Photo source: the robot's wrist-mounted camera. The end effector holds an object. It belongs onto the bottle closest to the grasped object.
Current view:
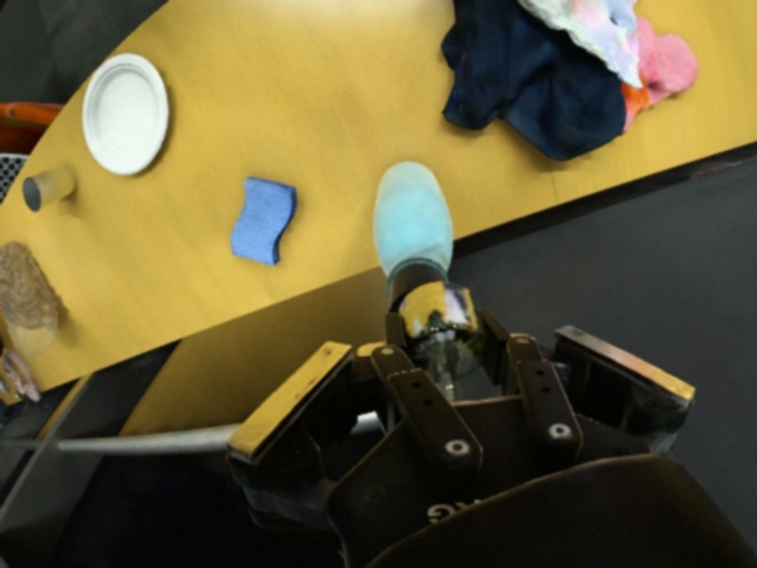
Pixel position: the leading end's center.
(437, 312)
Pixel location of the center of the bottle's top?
(420, 316)
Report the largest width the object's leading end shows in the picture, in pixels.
79 px
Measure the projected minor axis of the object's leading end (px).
58 px
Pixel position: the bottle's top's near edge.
(416, 288)
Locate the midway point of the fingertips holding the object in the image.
(437, 327)
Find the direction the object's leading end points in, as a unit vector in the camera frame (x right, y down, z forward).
[0.00, -0.60, 0.80]
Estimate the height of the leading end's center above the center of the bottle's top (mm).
10.0 mm
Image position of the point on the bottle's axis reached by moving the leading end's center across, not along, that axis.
(421, 327)
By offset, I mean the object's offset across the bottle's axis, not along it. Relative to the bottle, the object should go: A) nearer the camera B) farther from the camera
B
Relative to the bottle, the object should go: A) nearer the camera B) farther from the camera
B
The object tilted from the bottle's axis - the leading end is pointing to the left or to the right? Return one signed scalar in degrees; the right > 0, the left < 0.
-2
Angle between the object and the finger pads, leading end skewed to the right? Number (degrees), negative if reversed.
+2
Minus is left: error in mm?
9.0 mm
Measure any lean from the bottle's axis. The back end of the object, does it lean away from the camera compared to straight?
Yes
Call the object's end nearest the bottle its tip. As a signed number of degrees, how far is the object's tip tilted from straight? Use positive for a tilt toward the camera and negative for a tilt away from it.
+7°
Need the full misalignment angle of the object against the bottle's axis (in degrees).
7°
